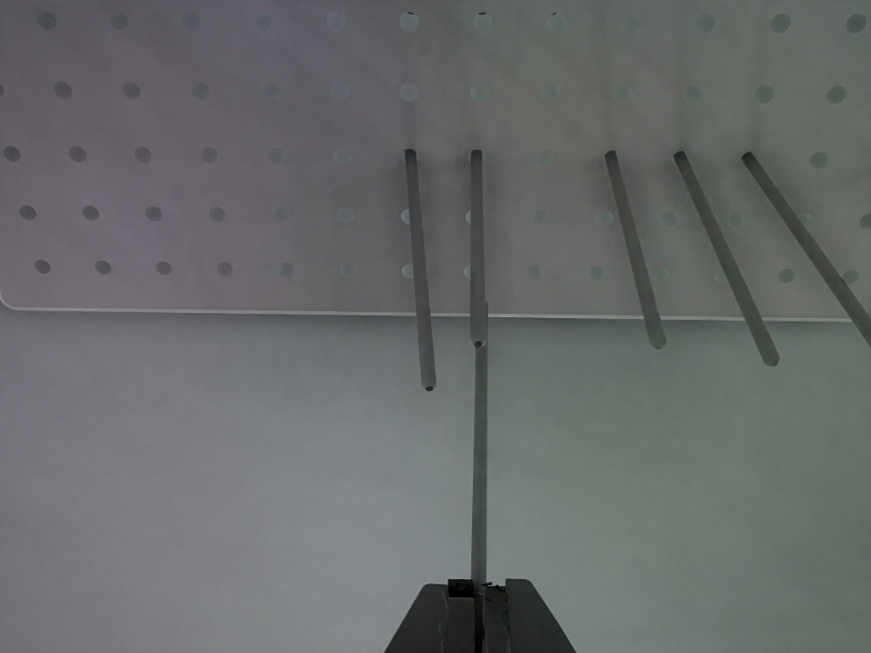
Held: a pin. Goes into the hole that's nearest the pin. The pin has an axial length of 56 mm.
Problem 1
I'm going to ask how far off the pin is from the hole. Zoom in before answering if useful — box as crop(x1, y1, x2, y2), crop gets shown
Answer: crop(340, 190, 650, 500)
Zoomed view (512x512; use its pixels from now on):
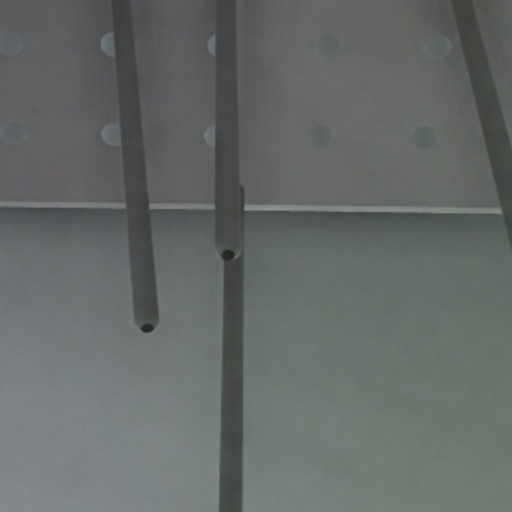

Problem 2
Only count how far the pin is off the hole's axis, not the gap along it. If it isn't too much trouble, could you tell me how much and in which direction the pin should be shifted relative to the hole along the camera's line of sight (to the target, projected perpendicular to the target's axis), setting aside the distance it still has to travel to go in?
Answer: 2 mm away from the camera

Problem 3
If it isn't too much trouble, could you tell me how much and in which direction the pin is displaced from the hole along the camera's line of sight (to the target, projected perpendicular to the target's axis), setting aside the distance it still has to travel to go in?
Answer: 2 mm toward the camera

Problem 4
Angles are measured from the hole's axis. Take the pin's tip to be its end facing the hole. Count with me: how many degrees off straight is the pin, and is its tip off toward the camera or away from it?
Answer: 8 degrees, toward the camera.

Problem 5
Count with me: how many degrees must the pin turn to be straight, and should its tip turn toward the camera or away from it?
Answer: 8 degrees, away from the camera.

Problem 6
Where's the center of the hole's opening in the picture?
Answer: (217, 135)

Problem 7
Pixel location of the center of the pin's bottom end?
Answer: (235, 185)

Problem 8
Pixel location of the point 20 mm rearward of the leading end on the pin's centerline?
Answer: (232, 350)

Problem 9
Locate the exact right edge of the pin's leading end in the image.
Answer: (244, 185)

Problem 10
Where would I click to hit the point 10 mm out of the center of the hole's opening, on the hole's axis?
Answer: (217, 192)

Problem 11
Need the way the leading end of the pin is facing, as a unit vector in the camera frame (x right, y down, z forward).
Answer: [0.05, -0.67, 0.74]

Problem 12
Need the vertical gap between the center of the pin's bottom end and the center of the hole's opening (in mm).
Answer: 13

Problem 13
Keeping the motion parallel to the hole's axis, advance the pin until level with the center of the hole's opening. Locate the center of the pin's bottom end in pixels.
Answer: (233, 114)

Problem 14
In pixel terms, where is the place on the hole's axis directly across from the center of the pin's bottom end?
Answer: (217, 207)

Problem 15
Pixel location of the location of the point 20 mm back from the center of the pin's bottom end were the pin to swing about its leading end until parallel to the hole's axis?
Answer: (237, 325)
